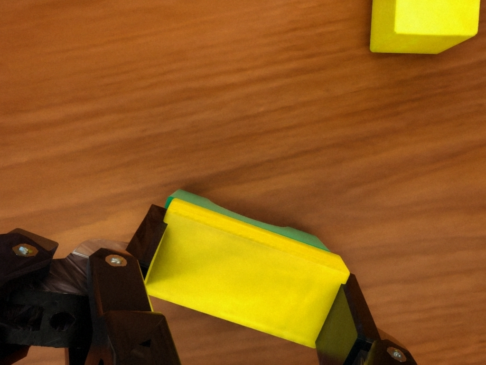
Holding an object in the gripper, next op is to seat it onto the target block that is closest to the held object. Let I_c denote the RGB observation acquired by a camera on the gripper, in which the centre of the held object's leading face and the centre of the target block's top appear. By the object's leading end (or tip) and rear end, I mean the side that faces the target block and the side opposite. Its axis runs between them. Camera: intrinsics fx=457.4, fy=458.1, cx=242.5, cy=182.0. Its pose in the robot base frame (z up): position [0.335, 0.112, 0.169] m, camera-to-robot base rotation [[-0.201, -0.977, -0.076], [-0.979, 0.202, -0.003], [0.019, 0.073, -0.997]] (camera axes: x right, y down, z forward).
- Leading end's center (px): (243, 264)
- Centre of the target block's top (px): (237, 263)
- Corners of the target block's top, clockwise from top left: (167, 194), (333, 252), (304, 330), (140, 274)
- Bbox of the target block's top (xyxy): [140, 194, 333, 330]
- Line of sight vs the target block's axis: 14°
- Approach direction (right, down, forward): [-0.02, -0.07, 1.00]
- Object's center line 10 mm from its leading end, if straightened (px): (244, 272)
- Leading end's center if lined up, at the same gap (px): (237, 265)
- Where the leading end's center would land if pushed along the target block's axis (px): (243, 261)
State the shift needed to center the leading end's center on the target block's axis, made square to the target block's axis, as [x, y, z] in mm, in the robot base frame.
[-0.1, 2.4, 0.0]
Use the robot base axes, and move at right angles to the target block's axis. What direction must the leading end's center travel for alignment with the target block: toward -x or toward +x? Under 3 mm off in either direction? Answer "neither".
neither
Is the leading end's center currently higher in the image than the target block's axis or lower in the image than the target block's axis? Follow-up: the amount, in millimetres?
Higher, 0.6 mm
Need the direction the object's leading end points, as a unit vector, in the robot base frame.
[0.14, -0.02, -0.99]
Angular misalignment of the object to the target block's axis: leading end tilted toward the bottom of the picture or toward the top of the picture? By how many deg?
Up, 8°
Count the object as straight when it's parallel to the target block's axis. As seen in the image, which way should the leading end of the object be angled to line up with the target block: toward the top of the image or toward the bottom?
bottom
